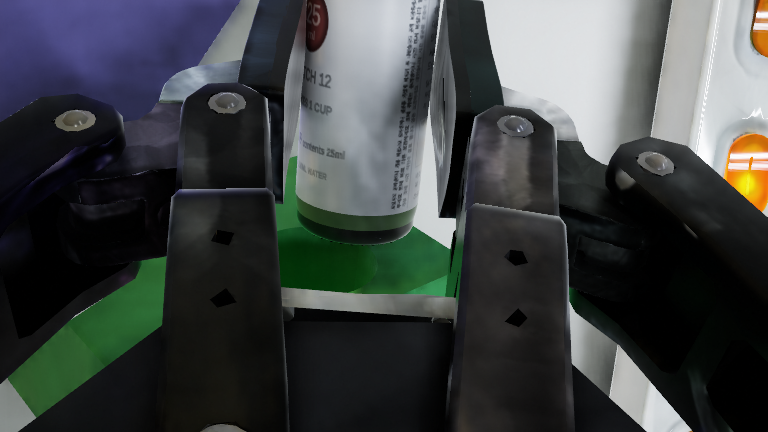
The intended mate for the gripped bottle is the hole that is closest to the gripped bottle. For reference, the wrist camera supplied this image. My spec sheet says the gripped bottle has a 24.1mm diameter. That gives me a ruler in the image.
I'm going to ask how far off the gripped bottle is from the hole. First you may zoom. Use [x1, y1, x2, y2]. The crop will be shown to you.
[200, 0, 620, 420]
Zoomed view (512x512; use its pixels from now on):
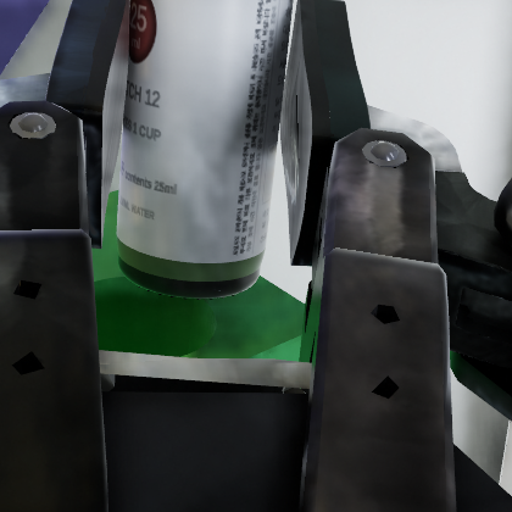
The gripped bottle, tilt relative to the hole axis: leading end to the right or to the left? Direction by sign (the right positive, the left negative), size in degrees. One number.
1.4
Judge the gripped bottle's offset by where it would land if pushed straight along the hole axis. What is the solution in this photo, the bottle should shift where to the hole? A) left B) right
A
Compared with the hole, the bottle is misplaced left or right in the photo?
Right
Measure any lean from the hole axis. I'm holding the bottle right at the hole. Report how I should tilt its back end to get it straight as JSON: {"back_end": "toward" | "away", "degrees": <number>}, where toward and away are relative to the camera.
{"back_end": "toward", "degrees": 9.1}
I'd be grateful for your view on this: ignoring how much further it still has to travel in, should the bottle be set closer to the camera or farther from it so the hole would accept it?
closer
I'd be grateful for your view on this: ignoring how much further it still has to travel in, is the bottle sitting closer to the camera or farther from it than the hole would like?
farther
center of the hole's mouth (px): [139, 316]
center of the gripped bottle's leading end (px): [188, 276]
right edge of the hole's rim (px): [216, 323]
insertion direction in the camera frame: [-0.12, 0.86, 0.49]
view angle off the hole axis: 57.4°
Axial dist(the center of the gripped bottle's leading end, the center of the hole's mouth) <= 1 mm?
no
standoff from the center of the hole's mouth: 7.8 mm
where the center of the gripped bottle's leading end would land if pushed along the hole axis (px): [183, 316]
